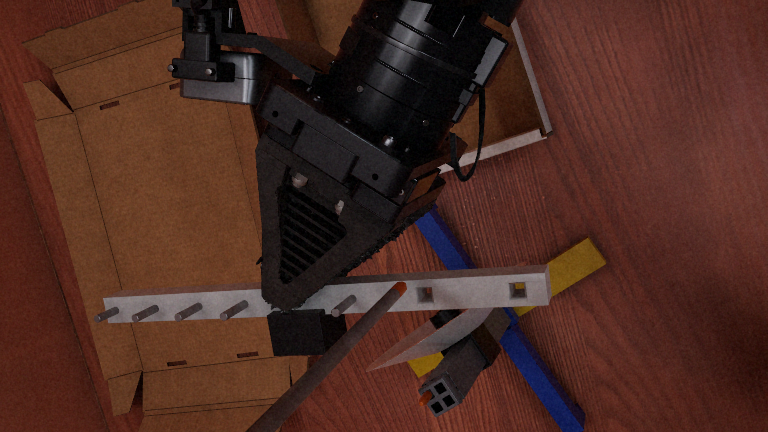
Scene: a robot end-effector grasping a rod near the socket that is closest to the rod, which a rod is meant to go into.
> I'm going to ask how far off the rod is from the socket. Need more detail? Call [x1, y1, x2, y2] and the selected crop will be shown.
[370, 230, 470, 330]
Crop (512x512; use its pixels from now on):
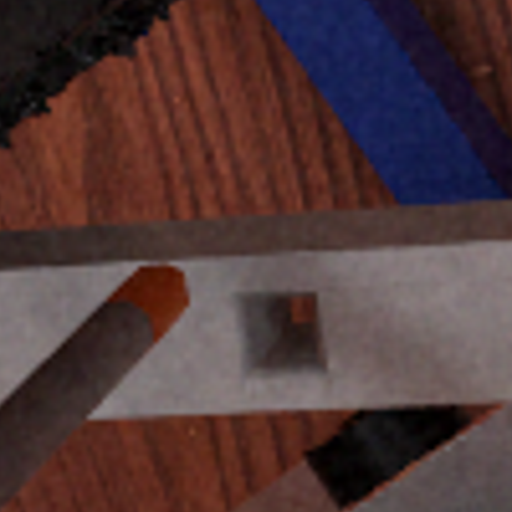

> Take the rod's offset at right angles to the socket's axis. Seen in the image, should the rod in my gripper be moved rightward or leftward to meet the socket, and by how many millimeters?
Rightward, 5.1 mm

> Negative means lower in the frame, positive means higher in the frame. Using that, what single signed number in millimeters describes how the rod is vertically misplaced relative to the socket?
+8.2 mm

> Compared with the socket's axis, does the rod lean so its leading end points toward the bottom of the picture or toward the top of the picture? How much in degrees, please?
1.4 degrees up
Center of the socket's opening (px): [280, 334]
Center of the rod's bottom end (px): [171, 280]
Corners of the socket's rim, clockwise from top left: [239, 300], [310, 296], [321, 368], [249, 372]
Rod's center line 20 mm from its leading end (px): [98, 355]
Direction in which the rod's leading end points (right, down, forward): [0.30, -0.19, 0.93]
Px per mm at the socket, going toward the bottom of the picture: 11.4
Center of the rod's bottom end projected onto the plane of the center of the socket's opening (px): [222, 235]
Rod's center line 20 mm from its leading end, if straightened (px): [94, 348]
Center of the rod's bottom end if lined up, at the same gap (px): [232, 383]
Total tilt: 1.7 degrees
